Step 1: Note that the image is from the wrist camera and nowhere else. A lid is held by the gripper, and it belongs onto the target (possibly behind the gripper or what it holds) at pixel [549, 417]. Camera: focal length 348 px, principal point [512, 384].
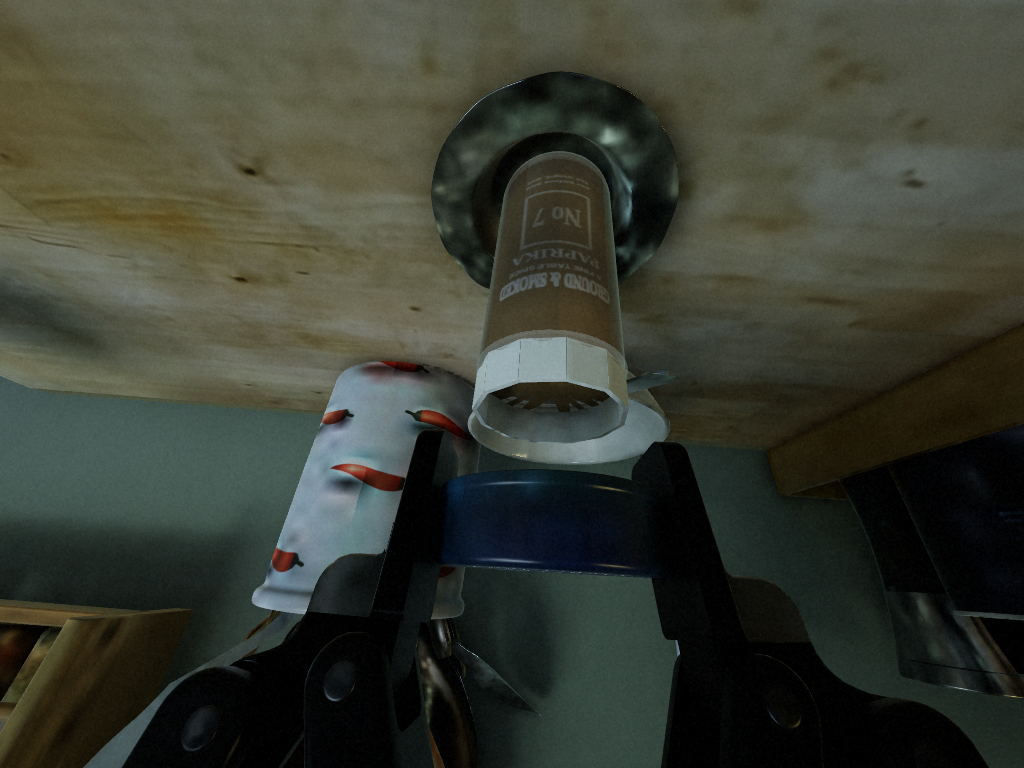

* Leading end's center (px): [546, 497]
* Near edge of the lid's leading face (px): [547, 468]
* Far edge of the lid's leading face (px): [546, 513]
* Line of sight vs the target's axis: 66°
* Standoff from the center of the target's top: 25 mm
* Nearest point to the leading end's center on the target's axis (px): [547, 502]
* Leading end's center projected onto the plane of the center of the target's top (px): [548, 407]

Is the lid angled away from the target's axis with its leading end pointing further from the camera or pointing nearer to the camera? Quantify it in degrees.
Nearer, 1°

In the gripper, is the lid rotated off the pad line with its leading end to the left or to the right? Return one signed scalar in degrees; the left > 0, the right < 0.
-1

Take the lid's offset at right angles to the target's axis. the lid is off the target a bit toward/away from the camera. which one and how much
toward, 6 mm

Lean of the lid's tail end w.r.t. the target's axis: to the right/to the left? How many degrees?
Right, 1°

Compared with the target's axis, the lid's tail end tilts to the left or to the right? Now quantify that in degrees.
Right, 1°
